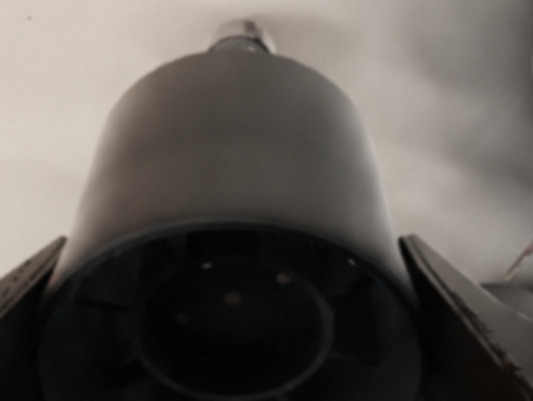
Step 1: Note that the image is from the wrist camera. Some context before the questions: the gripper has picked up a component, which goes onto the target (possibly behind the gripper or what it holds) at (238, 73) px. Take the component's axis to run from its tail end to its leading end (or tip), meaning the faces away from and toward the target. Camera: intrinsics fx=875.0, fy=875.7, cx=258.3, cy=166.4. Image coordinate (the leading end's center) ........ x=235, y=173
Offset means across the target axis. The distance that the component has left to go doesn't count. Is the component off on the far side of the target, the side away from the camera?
Yes
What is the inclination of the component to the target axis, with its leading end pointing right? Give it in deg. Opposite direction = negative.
-1
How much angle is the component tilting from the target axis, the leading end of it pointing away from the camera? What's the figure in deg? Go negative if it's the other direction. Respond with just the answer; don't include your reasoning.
-14
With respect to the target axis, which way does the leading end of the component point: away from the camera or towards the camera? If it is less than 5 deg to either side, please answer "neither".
towards
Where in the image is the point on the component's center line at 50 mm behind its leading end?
x=230, y=377
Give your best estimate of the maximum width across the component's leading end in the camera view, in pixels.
279 px
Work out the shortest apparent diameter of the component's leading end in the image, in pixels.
229 px
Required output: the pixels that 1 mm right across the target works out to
4.3
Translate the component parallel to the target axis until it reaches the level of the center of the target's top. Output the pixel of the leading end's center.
x=238, y=107
